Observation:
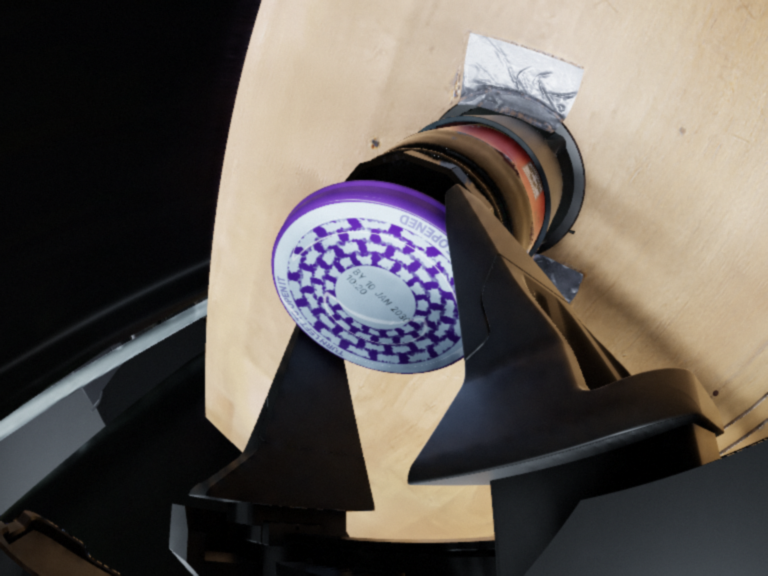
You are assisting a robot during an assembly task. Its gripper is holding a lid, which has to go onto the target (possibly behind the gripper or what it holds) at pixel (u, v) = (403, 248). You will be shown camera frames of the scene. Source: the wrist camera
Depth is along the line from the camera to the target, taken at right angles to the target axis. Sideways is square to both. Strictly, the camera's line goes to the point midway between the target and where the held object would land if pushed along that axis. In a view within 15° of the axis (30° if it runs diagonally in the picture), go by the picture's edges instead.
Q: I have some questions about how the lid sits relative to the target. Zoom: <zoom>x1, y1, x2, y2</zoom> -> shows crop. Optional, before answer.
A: <zoom>160, 100, 610, 550</zoom>
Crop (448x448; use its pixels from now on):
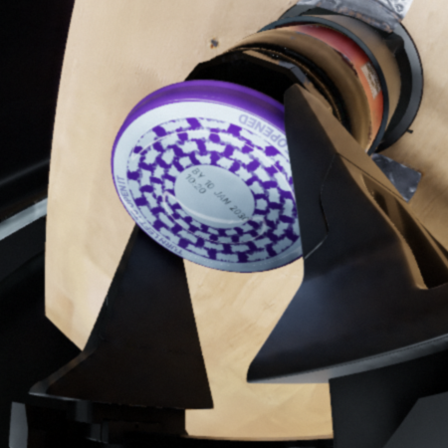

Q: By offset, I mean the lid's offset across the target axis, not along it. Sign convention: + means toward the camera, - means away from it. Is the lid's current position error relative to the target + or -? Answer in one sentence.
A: The error is -.

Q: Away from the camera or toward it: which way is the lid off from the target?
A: away

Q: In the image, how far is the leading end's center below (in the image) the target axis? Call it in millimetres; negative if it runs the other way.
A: +4.6

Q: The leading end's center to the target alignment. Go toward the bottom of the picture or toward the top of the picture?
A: Up

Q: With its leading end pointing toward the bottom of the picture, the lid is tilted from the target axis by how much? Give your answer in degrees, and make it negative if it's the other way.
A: -18

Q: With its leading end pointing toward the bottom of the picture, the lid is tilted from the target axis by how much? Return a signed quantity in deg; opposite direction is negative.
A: -18
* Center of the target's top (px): (242, 147)
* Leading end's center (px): (220, 183)
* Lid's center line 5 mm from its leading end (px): (215, 194)
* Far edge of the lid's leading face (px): (161, 227)
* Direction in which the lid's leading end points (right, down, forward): [0.28, -0.63, 0.73]
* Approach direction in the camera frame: [0.49, -0.41, 0.77]
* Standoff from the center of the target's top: 14.5 mm
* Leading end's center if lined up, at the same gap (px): (220, 163)
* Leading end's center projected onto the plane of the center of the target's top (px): (242, 166)
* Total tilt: 18°
